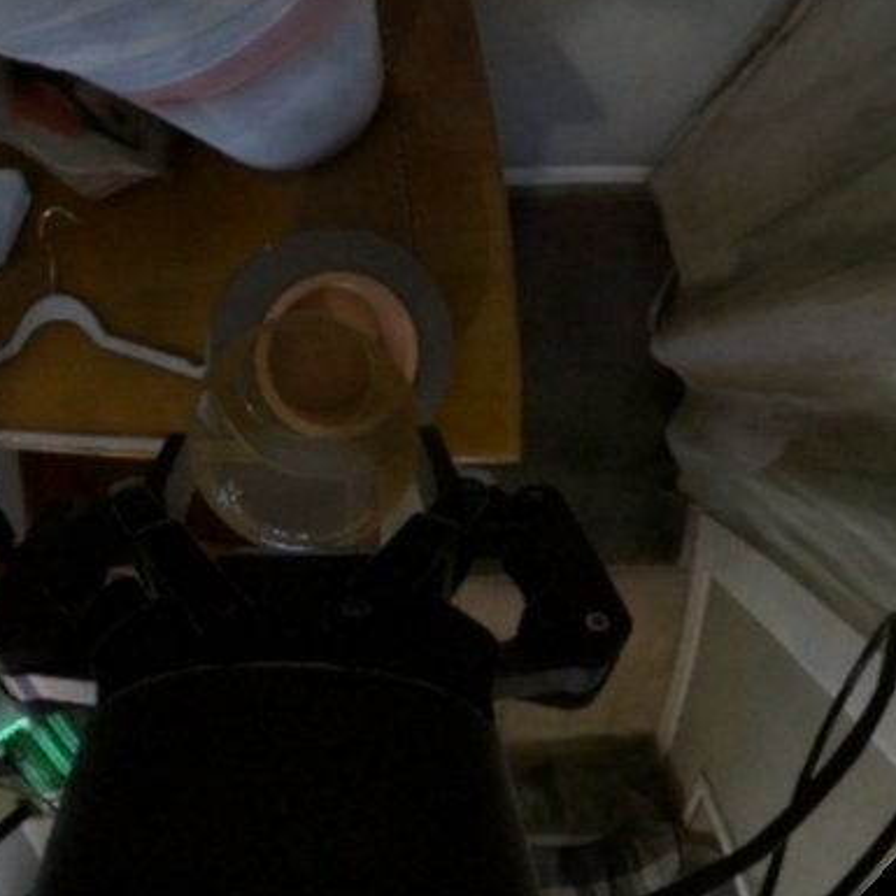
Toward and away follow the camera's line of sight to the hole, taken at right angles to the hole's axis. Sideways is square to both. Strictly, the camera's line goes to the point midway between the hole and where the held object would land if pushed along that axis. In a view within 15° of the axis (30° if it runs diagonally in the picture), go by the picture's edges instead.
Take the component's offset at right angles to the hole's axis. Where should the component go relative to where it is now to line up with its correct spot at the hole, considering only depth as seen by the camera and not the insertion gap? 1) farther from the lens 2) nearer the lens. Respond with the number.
1

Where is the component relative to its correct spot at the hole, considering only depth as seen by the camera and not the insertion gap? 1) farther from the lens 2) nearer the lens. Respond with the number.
2

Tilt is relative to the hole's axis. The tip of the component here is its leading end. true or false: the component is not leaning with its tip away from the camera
false

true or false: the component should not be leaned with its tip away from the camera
true

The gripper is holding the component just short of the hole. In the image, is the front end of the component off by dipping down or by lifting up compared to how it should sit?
up

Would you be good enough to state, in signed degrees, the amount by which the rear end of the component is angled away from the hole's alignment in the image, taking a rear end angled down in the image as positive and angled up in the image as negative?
+14.9°

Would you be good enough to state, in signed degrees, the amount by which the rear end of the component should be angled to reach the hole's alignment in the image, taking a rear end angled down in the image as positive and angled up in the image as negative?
-14.9°

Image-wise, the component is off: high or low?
Low

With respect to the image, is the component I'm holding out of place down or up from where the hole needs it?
down
